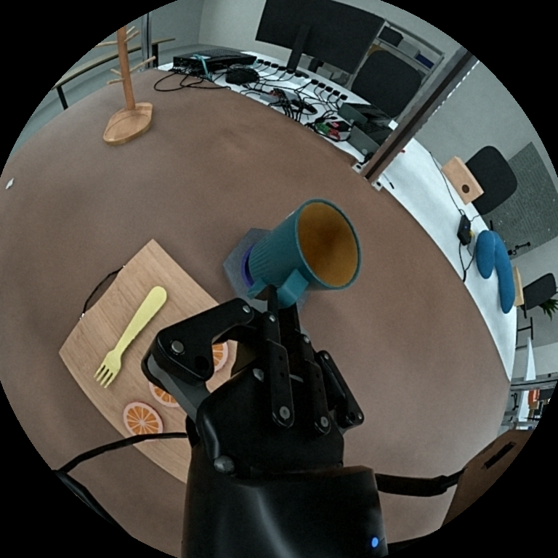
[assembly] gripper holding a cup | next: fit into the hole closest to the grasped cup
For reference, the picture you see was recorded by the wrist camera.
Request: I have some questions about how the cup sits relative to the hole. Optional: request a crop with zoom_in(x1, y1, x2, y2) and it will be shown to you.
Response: zoom_in(210, 160, 350, 300)
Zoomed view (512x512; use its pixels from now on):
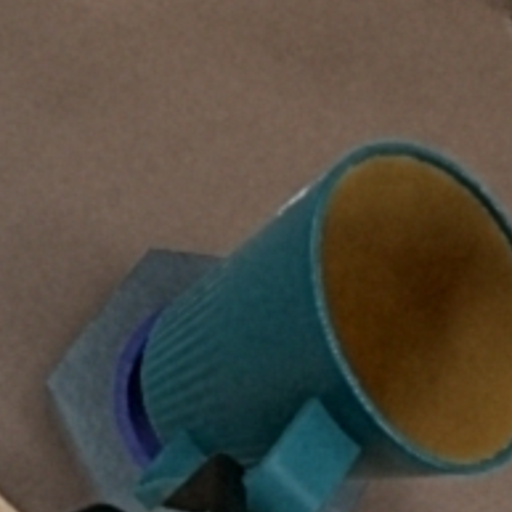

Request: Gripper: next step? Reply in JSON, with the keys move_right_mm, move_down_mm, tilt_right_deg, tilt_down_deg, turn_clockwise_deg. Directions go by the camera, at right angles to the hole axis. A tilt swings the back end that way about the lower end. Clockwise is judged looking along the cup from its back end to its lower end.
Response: {"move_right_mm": 2.8, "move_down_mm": -1.6, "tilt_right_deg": -18, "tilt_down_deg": -6, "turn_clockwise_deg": 0}

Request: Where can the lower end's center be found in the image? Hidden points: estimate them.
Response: (233, 386)

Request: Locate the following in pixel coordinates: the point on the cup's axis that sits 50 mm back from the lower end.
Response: (326, 349)

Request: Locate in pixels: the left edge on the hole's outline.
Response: (126, 388)

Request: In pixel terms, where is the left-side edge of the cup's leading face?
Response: (139, 369)

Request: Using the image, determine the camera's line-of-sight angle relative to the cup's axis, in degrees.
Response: 33.8°

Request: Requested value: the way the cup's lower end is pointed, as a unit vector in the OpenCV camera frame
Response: [-0.53, 0.16, 0.83]

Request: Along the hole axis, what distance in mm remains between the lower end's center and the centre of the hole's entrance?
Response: 13.9 mm

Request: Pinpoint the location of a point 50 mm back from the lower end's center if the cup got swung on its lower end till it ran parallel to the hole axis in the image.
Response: (274, 321)

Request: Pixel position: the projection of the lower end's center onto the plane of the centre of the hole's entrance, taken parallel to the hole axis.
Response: (225, 401)
